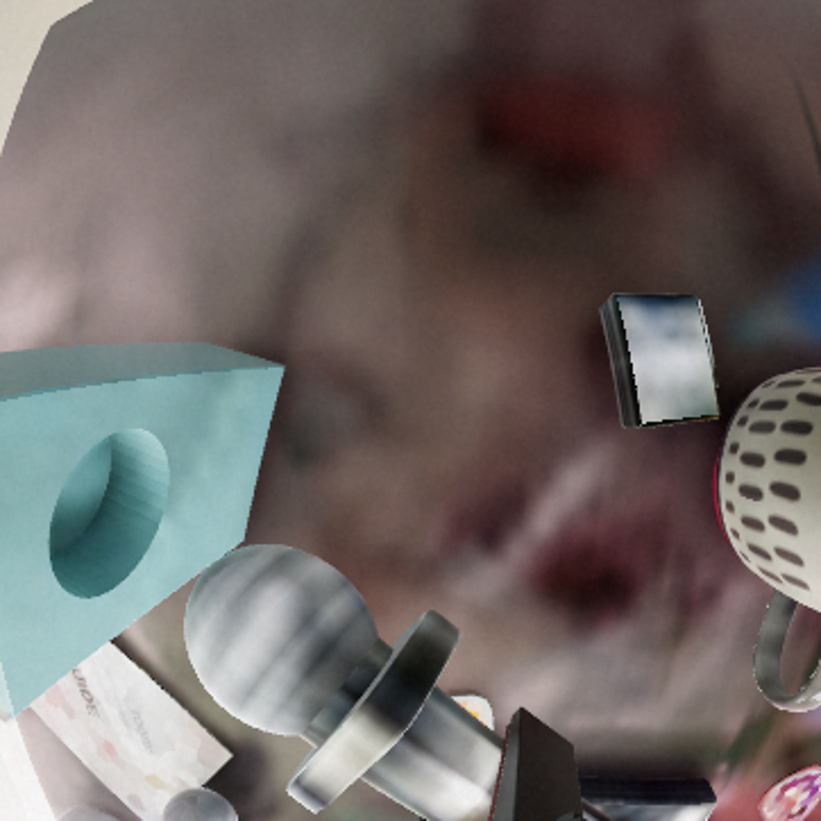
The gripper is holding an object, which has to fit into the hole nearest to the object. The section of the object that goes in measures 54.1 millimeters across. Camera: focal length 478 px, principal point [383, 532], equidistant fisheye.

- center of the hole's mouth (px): [115, 516]
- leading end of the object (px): [208, 575]
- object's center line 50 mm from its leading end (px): [330, 679]
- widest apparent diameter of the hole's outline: 180 px
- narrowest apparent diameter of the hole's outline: 103 px
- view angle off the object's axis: 71°
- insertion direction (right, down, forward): [-0.92, -0.37, 0.10]
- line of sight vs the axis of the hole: 54°
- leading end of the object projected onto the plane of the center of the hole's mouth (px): [136, 539]
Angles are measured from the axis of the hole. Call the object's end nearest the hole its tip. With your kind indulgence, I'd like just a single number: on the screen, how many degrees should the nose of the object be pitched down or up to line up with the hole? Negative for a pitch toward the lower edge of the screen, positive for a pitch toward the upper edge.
-15°
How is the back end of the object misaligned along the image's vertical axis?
Tilted down
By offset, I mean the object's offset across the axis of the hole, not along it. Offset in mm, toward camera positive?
-17 mm
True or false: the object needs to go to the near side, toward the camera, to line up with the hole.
True
